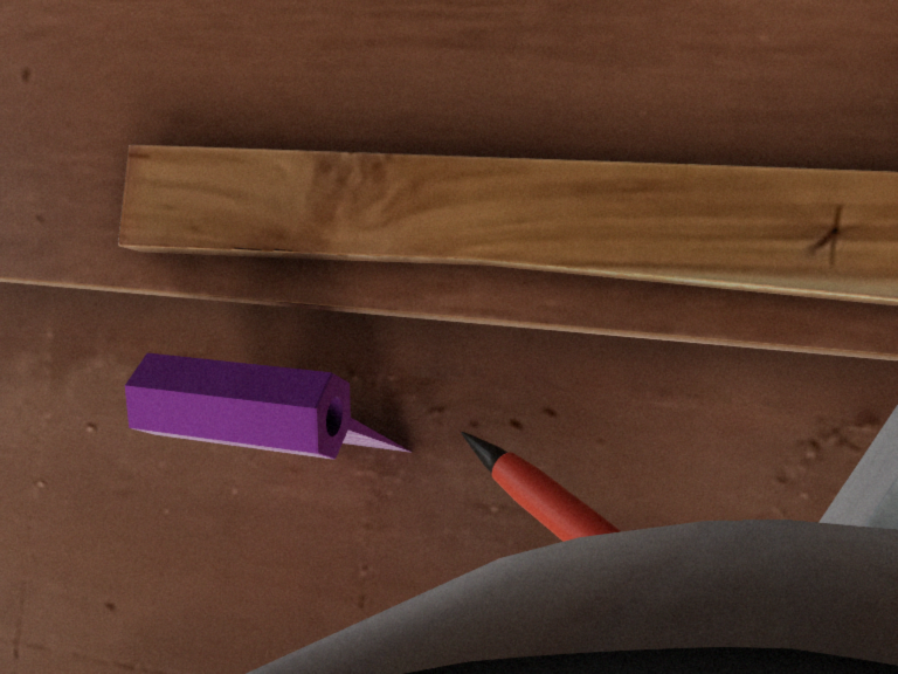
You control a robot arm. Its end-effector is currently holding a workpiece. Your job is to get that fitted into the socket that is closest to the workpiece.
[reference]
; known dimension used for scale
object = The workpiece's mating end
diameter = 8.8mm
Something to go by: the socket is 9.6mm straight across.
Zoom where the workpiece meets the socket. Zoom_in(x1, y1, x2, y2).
zoom_in(260, 240, 630, 610)
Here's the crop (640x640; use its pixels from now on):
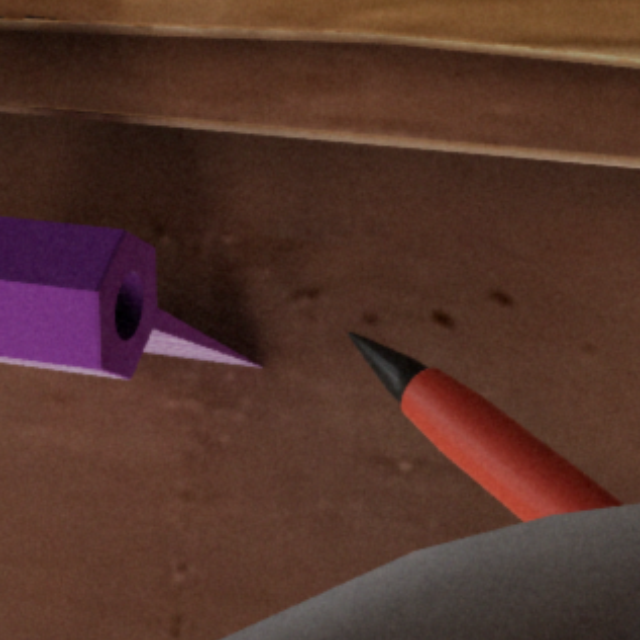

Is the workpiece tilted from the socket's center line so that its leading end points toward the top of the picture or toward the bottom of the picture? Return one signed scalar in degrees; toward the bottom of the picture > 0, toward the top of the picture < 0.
-27

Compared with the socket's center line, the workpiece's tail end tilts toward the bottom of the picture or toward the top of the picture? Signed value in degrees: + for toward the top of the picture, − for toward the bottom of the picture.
-27

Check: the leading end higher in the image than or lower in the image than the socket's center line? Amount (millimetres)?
0.0 mm

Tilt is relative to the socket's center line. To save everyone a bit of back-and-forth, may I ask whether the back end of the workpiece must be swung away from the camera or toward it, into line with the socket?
Away

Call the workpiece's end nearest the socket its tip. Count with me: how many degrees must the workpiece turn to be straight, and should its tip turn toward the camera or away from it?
21 degrees, toward the camera.

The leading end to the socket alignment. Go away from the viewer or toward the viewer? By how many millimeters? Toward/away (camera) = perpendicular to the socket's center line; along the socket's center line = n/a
Toward, 1.5 mm

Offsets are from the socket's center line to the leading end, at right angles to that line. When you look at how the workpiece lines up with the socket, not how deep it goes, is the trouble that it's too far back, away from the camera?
Yes

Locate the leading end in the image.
[349, 333]

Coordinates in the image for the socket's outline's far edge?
[142, 307]

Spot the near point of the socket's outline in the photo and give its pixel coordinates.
[115, 304]

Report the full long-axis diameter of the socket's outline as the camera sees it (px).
70 px

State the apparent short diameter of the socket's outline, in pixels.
27 px

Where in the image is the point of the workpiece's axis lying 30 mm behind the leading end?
[512, 463]

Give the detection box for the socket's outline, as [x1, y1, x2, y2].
[115, 271, 143, 341]

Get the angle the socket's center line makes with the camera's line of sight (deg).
67 deg

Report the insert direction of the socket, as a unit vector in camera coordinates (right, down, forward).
[-0.96, -0.09, 0.27]

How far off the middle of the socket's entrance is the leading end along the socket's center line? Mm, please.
31.7 mm

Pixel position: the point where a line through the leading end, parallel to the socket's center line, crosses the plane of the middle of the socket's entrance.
[133, 306]

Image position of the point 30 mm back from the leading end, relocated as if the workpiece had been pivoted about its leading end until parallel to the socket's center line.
[571, 360]
